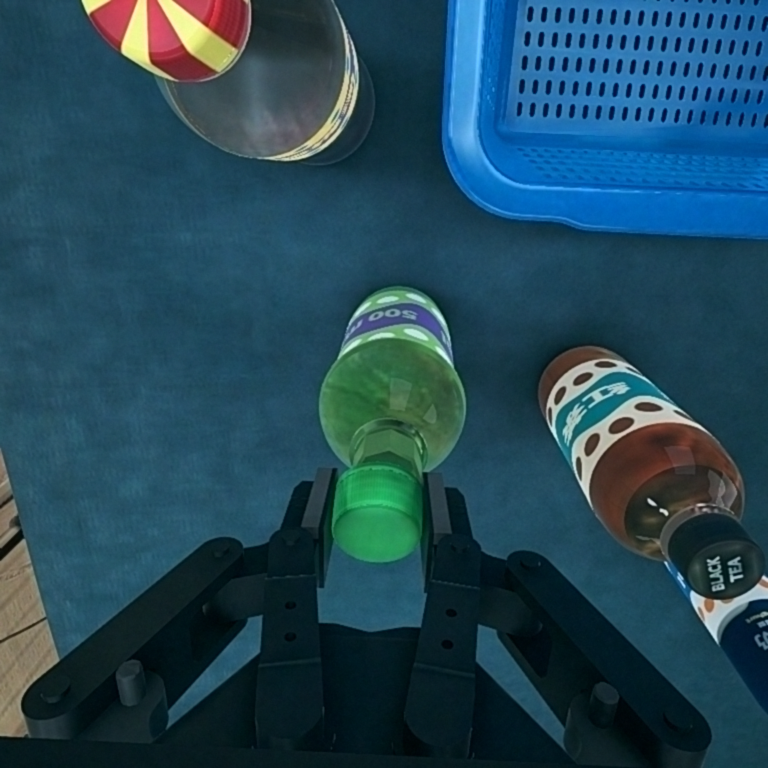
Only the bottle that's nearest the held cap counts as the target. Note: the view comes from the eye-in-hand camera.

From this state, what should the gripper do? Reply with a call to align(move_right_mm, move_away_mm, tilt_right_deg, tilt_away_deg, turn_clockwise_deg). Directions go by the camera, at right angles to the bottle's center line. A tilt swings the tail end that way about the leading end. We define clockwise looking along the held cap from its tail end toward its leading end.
align(2.0, -3.7, -1, -14, 0)
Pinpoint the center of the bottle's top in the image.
[386, 478]
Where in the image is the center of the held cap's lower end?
[379, 493]
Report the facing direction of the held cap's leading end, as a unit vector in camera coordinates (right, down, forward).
[0.04, -0.57, 0.82]
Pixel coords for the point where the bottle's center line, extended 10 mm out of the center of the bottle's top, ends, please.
[385, 493]
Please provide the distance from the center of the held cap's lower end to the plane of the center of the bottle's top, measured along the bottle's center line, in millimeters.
4 mm
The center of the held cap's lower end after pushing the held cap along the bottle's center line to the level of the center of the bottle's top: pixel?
[379, 487]
